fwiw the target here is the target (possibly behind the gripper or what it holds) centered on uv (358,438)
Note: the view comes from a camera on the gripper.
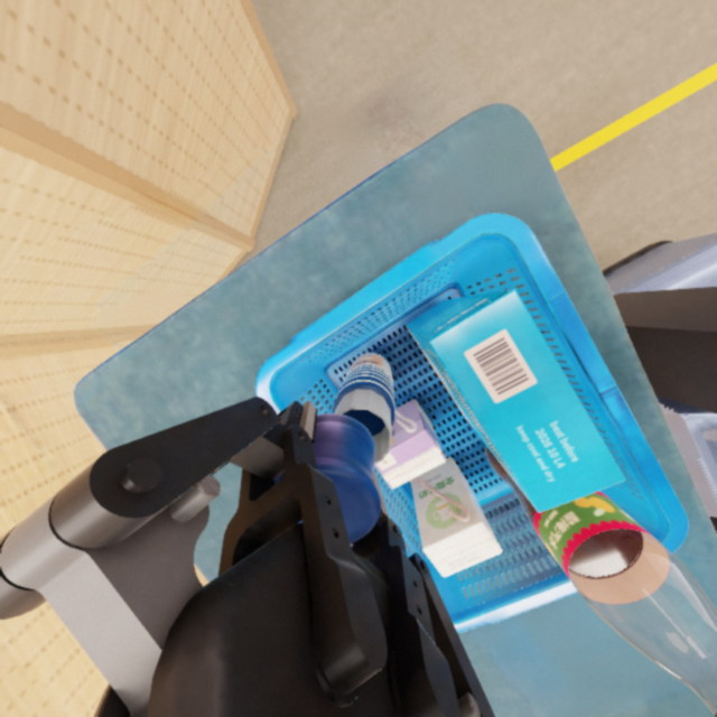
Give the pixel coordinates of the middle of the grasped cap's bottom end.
(333, 449)
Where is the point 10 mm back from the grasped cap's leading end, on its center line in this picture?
(331, 462)
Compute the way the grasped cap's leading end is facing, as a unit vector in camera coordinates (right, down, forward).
[0.03, -0.37, 0.93]
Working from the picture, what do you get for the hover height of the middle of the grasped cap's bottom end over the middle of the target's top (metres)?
0.0139
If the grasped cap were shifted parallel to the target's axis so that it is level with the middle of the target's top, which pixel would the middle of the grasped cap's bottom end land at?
(337, 436)
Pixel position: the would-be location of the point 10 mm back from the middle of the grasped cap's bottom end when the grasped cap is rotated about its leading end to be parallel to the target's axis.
(329, 459)
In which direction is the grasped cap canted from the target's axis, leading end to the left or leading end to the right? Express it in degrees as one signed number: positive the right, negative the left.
-6
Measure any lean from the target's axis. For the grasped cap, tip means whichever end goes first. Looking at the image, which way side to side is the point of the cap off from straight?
Left
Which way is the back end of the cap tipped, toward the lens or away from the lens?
Away from the lens
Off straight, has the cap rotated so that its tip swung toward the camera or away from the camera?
Toward the camera
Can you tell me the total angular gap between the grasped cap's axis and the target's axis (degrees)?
11
